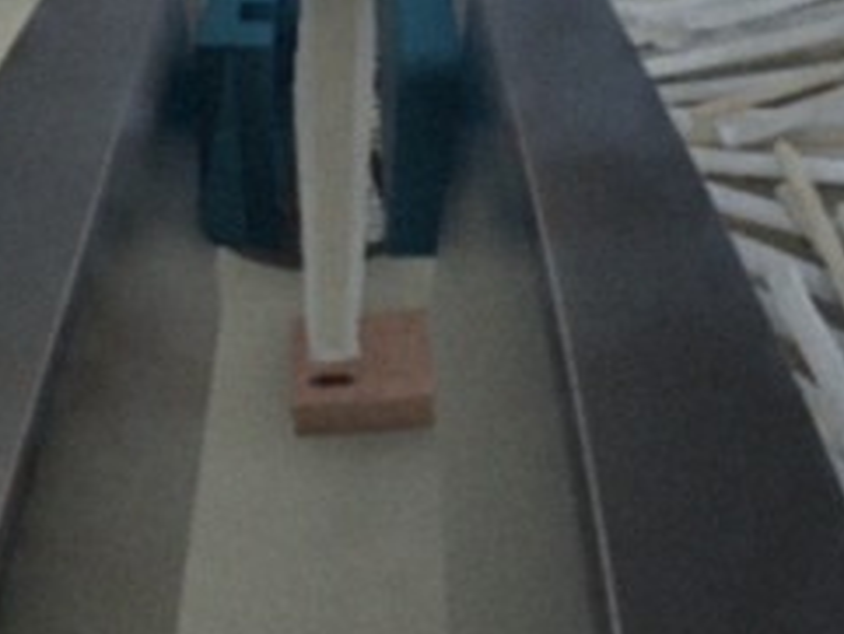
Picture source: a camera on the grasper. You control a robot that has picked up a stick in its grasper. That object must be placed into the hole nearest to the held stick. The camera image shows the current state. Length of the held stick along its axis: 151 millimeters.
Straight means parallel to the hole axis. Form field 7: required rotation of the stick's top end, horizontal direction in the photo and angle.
Left, 3°
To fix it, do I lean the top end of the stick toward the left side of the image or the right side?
Left side
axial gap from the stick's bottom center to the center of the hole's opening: 18.2 mm
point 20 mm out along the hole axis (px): x=326, y=336
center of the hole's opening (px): x=331, y=380
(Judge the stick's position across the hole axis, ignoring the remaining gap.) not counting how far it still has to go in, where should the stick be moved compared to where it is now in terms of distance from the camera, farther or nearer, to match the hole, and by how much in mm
farther, 4.7 mm
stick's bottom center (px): x=333, y=357
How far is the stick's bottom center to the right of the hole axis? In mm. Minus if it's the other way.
+1.0
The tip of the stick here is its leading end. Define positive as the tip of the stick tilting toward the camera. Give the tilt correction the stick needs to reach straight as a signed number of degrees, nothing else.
10
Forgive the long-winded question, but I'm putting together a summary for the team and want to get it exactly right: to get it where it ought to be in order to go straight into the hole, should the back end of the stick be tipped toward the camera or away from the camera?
Away
